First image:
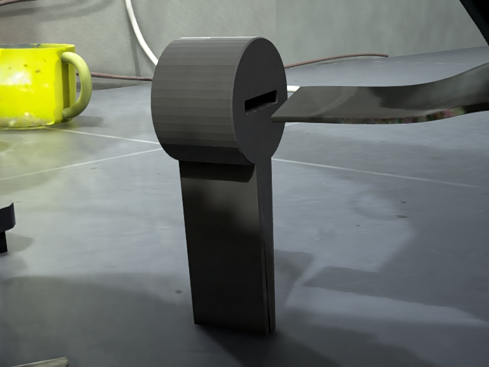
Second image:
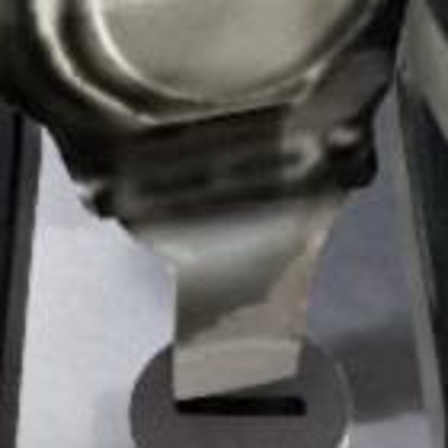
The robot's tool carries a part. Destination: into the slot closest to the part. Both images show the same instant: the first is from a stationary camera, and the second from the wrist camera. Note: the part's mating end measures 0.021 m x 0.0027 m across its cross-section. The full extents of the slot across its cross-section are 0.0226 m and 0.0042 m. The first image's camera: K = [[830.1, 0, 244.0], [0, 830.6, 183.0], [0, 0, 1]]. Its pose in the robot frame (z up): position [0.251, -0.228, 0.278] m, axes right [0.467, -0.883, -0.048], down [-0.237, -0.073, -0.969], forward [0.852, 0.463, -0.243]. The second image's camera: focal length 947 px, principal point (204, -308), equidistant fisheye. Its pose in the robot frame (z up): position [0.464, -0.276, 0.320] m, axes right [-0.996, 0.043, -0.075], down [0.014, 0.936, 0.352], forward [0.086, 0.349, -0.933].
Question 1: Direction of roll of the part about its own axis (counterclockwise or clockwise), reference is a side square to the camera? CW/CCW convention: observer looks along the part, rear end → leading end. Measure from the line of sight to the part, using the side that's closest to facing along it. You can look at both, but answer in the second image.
counterclockwise
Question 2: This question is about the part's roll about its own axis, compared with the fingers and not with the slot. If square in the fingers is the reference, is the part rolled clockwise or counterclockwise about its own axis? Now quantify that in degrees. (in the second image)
counterclockwise, 12°
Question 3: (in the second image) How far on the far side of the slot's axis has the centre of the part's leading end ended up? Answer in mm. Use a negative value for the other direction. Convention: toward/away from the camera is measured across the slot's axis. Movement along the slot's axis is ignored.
+1
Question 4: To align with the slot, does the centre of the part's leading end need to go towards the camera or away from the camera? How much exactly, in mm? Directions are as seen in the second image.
towards, 1 mm
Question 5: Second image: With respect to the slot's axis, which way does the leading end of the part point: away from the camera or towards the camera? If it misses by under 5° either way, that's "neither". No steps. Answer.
neither
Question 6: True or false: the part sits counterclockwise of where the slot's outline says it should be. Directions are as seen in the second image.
True.
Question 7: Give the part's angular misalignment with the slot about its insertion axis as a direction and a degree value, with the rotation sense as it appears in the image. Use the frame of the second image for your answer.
anticlockwise 17 deg
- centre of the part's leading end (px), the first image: (284, 103)
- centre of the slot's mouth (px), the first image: (261, 101)
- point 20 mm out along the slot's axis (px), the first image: (324, 103)
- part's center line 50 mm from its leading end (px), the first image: (454, 107)
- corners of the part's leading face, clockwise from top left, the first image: (297, 85), (298, 92), (271, 123), (270, 116)
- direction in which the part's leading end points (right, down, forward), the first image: [-0.89, -0.06, 0.46]
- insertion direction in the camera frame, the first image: [-0.89, -0.07, 0.45]
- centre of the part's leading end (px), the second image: (235, 385)
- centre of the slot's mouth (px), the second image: (240, 406)
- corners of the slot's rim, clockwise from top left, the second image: (175, 394), (306, 396), (305, 416), (173, 414)
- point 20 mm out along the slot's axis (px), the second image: (235, 353)
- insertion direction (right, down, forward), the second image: [0.06, 0.94, 0.35]
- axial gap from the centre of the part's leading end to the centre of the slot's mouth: 7 mm
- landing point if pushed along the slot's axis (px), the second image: (237, 403)
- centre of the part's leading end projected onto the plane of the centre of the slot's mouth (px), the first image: (262, 103)
